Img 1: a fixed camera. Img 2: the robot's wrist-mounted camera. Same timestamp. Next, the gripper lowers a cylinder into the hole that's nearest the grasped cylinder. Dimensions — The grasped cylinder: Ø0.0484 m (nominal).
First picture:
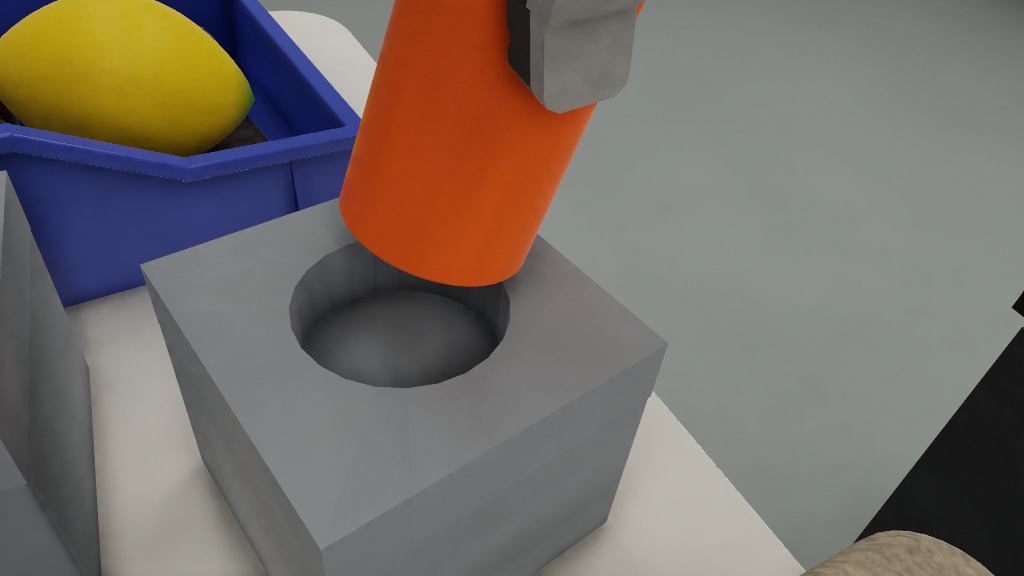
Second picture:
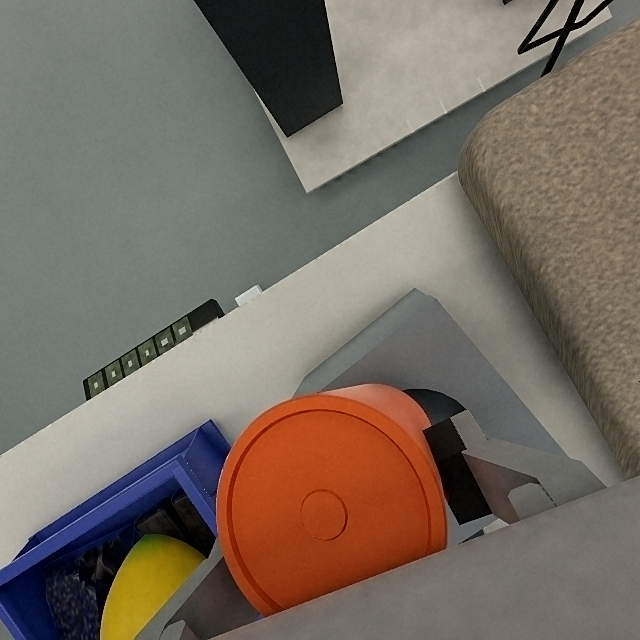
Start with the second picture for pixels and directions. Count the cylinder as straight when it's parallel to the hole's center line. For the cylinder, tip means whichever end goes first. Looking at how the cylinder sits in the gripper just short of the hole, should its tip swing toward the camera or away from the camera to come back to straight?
Its tip should swing 16° toward the camera.
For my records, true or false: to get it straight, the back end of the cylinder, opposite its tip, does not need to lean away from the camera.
False
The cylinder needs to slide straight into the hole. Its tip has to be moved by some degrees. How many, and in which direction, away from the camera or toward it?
16 degrees, toward the camera.
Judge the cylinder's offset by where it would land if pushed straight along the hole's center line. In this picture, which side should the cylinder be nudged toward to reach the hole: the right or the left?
It should be nudged toward the right.
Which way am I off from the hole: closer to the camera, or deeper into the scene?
Closer to the camera.
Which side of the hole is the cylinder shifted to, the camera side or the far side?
The camera side, 8.1 mm.
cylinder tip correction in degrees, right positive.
-5
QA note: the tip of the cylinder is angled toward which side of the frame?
Right
